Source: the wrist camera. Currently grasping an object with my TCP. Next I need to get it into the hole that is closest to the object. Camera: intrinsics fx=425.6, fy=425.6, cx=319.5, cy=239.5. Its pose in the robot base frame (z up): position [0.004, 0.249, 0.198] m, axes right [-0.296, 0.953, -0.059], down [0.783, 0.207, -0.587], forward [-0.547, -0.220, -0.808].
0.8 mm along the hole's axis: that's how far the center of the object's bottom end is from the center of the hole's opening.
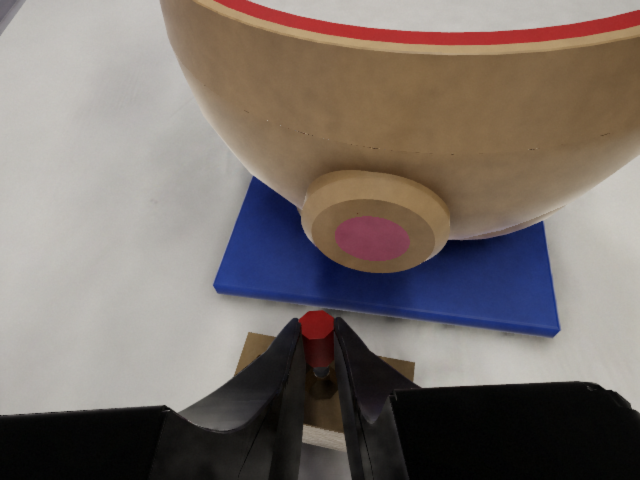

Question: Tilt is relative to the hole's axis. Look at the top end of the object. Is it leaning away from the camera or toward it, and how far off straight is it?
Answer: Away from the camera, 13 degrees
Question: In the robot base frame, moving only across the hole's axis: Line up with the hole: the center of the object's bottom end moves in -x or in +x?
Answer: +x
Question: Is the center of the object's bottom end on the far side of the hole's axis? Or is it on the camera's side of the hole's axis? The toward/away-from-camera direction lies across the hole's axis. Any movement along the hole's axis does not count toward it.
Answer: far side
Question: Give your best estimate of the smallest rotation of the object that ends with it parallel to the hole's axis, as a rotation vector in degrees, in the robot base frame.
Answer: [-5, 13, 0]
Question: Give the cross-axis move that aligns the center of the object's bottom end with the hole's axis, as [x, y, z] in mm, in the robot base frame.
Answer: [1.8, 0.4, 0.0]
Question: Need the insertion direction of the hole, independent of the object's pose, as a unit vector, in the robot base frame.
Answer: [0.00, 0.00, -1.00]
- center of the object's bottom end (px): (322, 376)
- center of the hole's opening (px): (322, 381)
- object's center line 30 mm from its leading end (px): (316, 326)
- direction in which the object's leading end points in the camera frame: [0.07, 0.76, 0.65]
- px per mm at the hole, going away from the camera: 2.6
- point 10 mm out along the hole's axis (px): (320, 372)
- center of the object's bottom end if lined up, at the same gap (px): (321, 381)
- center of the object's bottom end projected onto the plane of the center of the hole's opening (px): (322, 376)
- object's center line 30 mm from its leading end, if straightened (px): (317, 345)
